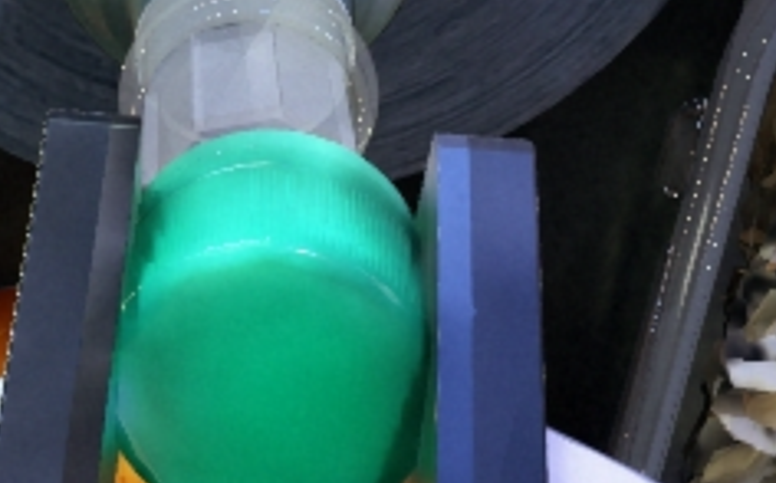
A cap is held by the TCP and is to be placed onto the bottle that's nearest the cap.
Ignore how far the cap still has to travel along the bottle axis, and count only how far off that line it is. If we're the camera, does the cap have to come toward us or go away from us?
away from us
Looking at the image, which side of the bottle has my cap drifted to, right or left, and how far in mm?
Right, 0.7 mm
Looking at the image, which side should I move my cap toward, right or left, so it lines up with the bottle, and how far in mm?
Left, 0.7 mm
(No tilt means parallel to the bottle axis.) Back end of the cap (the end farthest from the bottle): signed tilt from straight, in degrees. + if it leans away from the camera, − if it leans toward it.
-6.0°
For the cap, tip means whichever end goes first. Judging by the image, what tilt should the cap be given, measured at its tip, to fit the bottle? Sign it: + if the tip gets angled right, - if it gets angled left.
-2.8°
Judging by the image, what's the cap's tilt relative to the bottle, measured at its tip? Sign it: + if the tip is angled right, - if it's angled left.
2.8°
